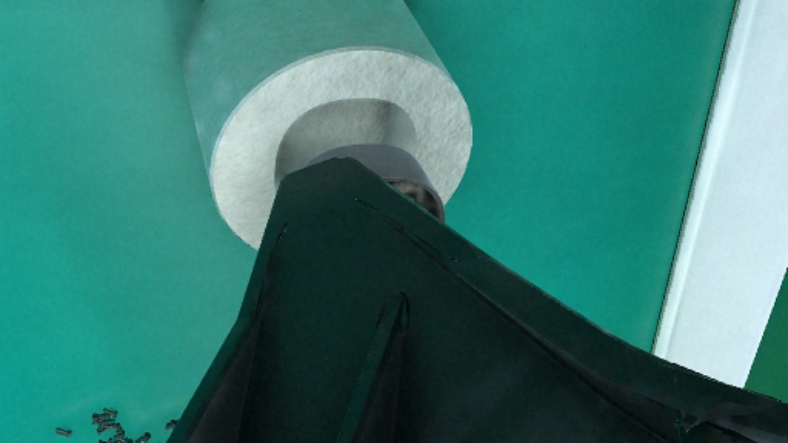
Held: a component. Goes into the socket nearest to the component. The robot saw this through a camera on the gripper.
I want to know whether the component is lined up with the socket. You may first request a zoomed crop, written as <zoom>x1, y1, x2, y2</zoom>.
<zoom>240, 50, 500, 310</zoom>
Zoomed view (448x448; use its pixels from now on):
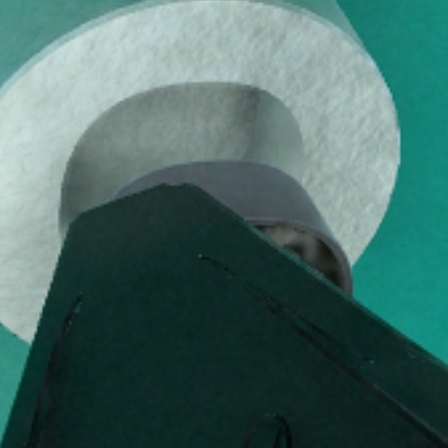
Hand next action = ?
Move the component 0.15 cm right and 0.17 cm farther from the camera. Then guide it straight in.
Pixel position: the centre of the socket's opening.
(183, 199)
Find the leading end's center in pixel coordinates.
(194, 266)
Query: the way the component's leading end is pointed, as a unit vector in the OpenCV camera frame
[-0.28, -0.65, 0.71]
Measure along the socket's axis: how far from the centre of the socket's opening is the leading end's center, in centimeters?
1.16 cm
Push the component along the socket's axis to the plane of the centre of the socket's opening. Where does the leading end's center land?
(164, 193)
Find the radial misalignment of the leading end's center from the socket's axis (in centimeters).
0.22 cm
